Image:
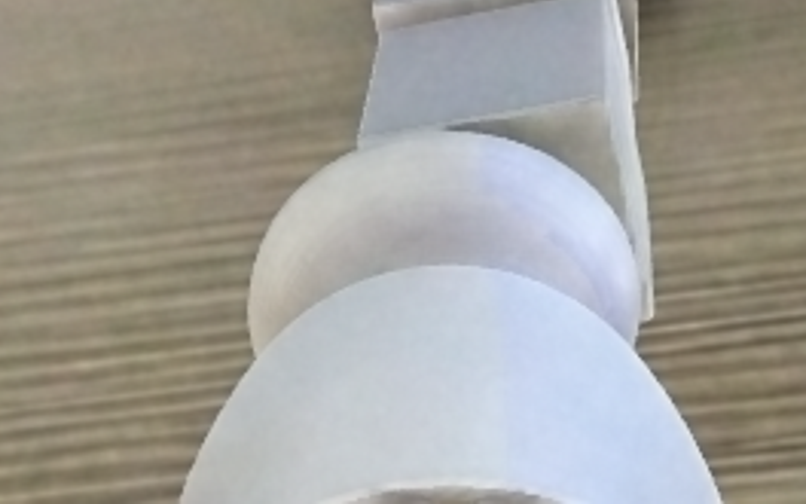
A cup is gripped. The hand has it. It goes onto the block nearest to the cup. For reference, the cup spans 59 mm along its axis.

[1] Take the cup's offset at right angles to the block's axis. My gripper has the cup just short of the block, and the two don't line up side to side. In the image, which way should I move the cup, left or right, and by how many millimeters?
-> Right, 6 mm
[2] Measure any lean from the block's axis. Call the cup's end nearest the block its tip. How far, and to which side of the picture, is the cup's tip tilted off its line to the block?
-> 4° to the left
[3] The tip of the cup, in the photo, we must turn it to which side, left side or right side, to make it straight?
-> right
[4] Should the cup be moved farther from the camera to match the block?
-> Yes
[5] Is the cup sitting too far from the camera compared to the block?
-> No
